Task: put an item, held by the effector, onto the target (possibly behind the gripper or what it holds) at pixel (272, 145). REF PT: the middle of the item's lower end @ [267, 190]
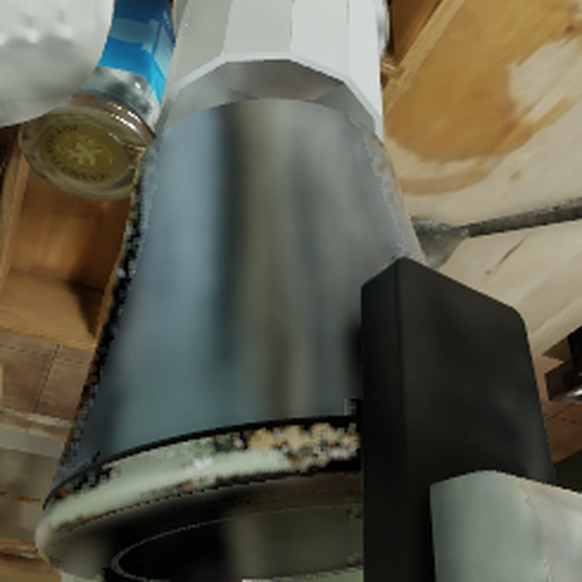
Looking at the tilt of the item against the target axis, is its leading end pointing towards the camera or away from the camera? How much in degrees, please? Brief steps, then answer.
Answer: If it were straight, the item would be seen about 47° from end-on
It's seen about 52° from end-on
Its back end leans 52 - 47 = 5° away from the camera, so its leading end points towards the camera
Answer: towards, 5 degrees

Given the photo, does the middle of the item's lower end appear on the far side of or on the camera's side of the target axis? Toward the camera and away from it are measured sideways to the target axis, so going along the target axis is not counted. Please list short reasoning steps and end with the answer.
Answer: Leading end at [267, 190], target at [272, 145]
Gap along the axis ≈ 5.3 mm
Pushed straight on, it lands at [268, 170]
Its miss has a component of 25.0 px away from the camera
Scale that way ≈ 3.84 px/mm
Offset = 25.0 / 3.84 = 6.5 mm
Answer: far side
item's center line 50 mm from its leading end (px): [285, 462]
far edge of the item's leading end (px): [260, 259]
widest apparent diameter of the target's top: 226 px
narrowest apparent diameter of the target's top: 164 px
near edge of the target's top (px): [280, 51]
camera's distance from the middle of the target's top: 12.9 cm
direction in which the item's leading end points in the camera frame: [-0.11, -0.82, 0.57]
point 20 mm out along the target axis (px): [265, 229]
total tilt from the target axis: 8 degrees
